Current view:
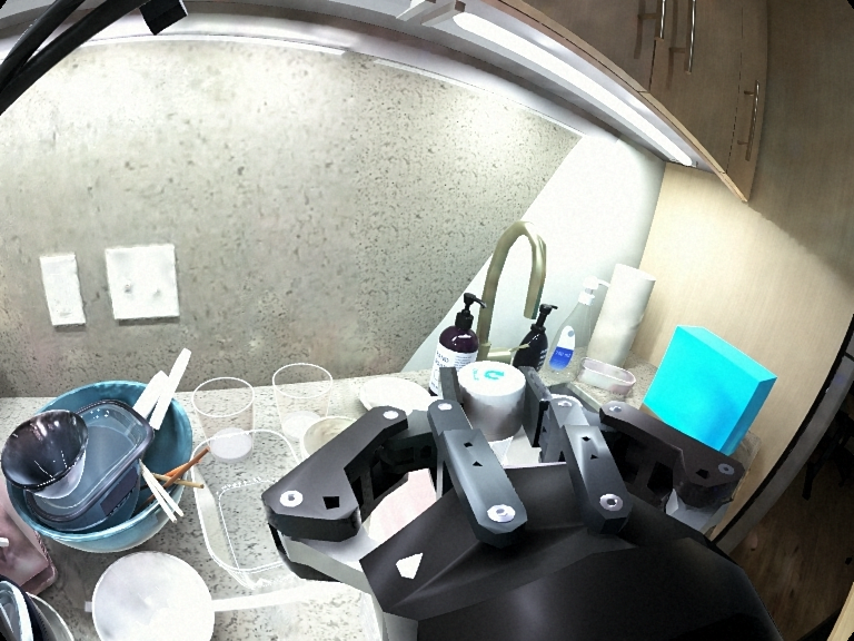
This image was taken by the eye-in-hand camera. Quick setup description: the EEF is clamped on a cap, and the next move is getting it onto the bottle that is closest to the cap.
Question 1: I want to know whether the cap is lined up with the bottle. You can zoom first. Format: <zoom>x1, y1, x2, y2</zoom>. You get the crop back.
<zoom>450, 370, 570, 490</zoom>
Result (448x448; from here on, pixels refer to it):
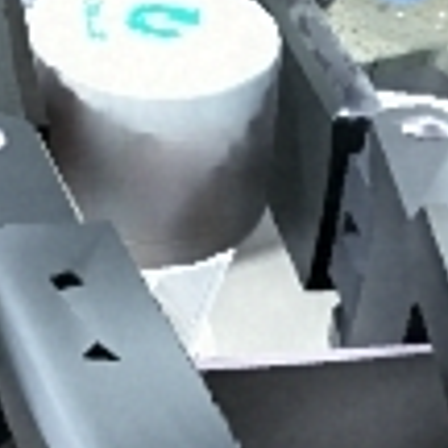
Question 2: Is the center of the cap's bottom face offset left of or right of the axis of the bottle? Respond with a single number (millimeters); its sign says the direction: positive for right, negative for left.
-2
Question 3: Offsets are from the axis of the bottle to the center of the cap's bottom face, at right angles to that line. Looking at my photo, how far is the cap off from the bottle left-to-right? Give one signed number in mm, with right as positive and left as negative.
-2 mm
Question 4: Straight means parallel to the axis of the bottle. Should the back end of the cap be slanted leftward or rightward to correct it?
It should be slanted rightward.
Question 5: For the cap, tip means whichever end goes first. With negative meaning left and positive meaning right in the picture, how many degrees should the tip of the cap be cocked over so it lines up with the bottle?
-9°
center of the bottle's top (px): (144, 202)
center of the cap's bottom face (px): (135, 188)
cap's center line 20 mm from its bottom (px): (152, 49)
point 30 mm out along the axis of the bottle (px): (211, 3)
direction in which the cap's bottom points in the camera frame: [-0.02, 0.93, 0.36]
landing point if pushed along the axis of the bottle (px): (128, 209)
